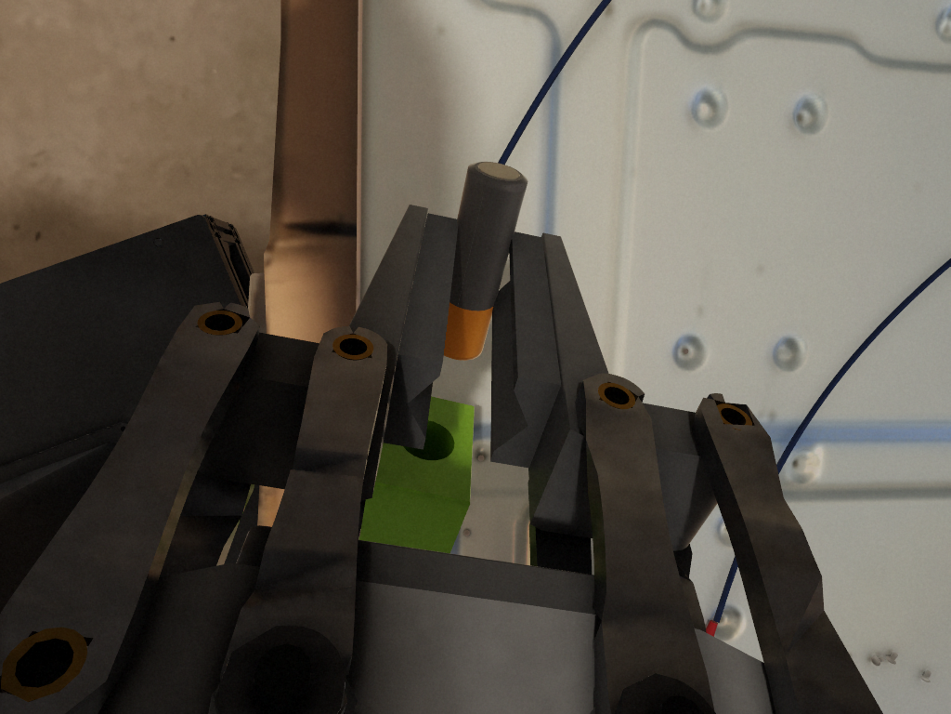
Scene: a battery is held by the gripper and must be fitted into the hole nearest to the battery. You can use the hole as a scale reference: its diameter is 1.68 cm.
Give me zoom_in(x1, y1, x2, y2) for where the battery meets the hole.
zoom_in(230, 190, 600, 560)
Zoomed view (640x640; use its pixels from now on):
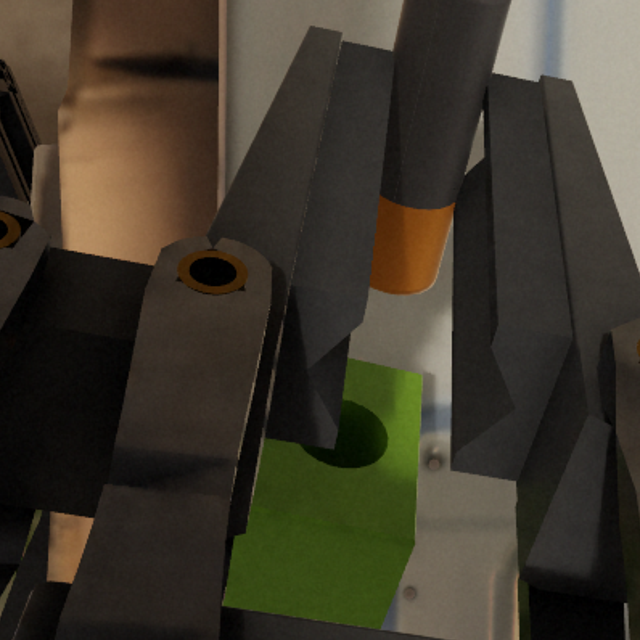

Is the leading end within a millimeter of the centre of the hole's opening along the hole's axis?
No

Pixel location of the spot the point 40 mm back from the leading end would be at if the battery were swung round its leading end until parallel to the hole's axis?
(464, 45)

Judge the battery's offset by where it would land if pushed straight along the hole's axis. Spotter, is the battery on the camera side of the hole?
No

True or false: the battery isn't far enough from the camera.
False

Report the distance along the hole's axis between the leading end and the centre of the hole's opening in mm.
32.6 mm

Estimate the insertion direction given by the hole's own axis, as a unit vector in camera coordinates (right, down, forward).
[-0.27, 0.78, 0.57]

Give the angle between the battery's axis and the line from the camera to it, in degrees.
55 degrees

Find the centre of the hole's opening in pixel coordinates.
(341, 432)

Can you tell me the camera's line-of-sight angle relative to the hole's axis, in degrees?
47 degrees

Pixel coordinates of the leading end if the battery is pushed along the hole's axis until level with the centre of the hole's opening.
(344, 424)

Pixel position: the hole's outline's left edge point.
(294, 417)

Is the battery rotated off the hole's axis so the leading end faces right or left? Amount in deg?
Right, 3 degrees

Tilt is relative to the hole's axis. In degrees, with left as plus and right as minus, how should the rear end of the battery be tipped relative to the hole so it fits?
-3°

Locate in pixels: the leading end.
(390, 277)
